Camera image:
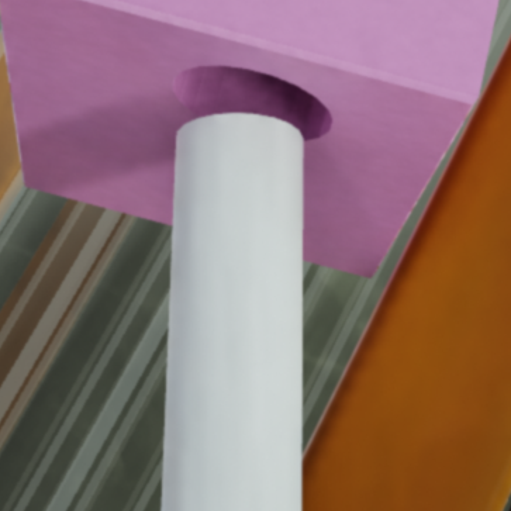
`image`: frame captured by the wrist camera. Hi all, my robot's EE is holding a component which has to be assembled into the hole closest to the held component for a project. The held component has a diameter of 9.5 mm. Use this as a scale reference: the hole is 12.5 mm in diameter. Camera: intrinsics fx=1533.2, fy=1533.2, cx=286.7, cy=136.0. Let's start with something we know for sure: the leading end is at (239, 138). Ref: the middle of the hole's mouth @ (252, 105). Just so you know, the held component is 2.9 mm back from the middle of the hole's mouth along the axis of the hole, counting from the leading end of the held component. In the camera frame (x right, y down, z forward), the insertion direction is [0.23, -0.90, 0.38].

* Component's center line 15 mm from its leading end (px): (235, 331)
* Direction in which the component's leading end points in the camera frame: [0.01, -0.92, 0.39]
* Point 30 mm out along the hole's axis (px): (146, 493)
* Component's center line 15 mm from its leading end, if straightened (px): (188, 326)
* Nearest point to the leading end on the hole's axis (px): (242, 139)
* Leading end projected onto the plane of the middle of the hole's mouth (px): (248, 104)

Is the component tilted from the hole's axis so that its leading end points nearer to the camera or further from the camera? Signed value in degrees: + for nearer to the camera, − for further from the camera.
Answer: -2

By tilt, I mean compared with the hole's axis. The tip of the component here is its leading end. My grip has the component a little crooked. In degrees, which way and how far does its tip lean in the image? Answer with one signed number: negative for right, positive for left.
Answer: 13°

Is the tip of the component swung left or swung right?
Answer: It's swung left.
